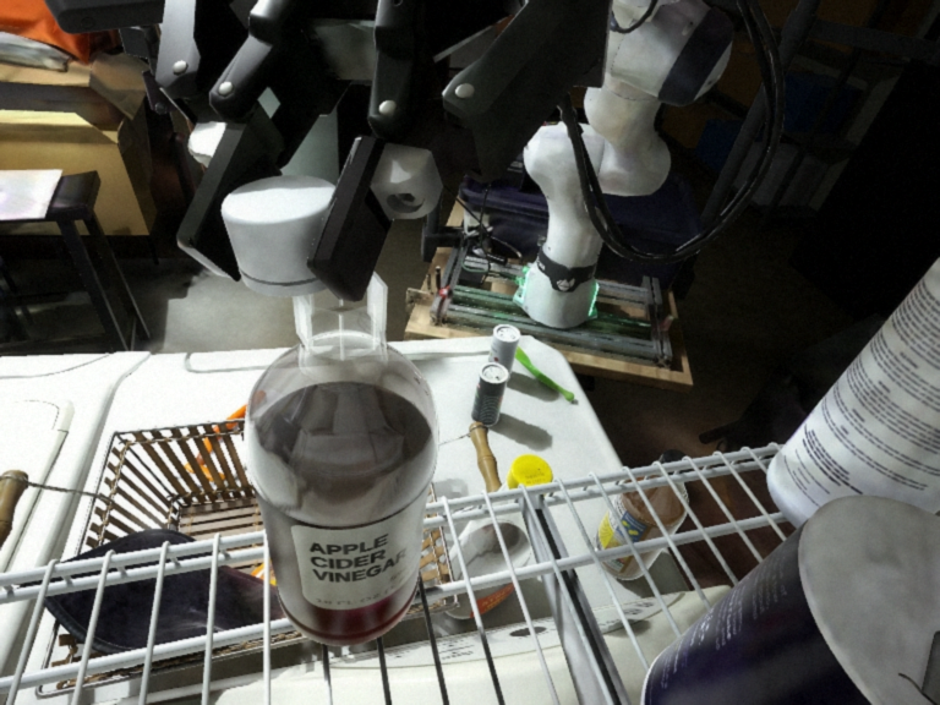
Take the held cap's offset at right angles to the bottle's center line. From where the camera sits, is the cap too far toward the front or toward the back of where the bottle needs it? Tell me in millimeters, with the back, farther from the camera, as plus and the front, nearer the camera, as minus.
+4.6 mm
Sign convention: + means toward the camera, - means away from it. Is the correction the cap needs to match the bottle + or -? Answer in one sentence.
The correction is +.
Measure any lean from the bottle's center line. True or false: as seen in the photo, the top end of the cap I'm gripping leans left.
True
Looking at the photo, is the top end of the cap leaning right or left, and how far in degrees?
Left, 6.2°
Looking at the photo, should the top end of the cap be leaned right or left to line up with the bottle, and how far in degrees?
Right, 6.2°
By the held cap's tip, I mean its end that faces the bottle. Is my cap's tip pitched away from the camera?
No.
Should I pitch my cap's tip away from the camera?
Yes.
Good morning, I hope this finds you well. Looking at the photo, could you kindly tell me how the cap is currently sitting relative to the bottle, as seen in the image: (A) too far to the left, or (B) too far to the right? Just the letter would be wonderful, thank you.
A
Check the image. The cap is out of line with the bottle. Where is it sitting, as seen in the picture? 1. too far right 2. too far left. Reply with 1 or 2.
2
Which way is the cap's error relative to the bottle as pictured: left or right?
Left
